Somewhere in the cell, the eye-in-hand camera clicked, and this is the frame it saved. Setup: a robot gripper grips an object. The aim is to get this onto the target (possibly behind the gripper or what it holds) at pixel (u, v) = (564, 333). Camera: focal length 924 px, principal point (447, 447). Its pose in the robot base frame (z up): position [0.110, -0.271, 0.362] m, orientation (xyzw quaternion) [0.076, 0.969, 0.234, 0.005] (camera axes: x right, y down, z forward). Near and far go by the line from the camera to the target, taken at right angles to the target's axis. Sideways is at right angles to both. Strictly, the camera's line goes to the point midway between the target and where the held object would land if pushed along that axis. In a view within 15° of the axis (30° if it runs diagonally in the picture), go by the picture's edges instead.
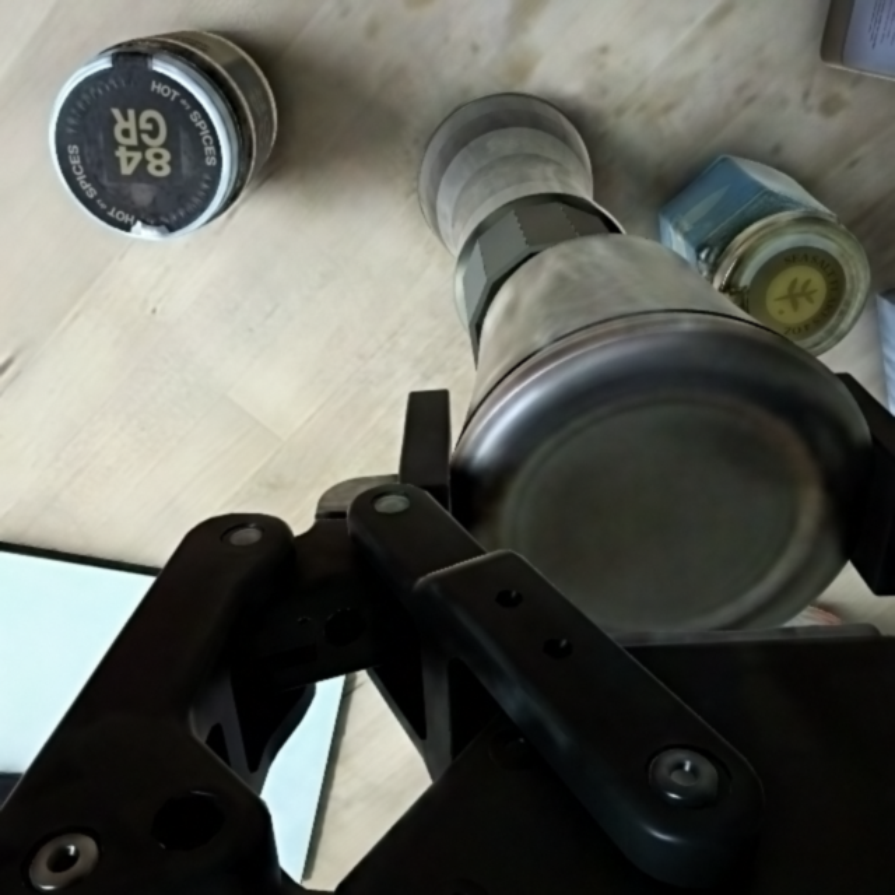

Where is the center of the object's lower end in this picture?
(598, 345)
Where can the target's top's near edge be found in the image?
(526, 248)
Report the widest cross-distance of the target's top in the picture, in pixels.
193 px
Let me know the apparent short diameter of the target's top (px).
175 px
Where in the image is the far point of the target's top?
(599, 411)
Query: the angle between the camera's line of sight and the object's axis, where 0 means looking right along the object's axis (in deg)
27.8 deg
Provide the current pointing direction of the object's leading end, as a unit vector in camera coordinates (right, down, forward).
[-0.01, -0.53, 0.84]
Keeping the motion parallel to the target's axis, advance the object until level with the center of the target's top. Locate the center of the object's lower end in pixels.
(584, 316)
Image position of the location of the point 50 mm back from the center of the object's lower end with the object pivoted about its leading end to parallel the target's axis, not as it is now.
(652, 459)
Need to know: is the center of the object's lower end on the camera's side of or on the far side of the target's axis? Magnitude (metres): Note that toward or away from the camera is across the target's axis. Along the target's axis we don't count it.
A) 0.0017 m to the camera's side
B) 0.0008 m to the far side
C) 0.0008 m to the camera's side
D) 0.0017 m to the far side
A
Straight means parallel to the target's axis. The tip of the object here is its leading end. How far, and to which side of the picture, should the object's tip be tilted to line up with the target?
3.0° to the left
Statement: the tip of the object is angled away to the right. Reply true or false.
true
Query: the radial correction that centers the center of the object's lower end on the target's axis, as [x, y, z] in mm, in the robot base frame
[4.7, 3.2, 0.0]
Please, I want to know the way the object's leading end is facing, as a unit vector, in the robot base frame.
[-0.03, -0.09, -1.00]
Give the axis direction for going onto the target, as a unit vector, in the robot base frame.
[0.00, 0.00, -1.00]
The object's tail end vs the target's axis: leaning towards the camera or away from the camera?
Away
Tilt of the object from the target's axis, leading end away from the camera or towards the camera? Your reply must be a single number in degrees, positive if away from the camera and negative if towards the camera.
-4.5
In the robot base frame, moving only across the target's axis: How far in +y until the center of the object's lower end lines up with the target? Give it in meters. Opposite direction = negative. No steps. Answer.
+0.0032
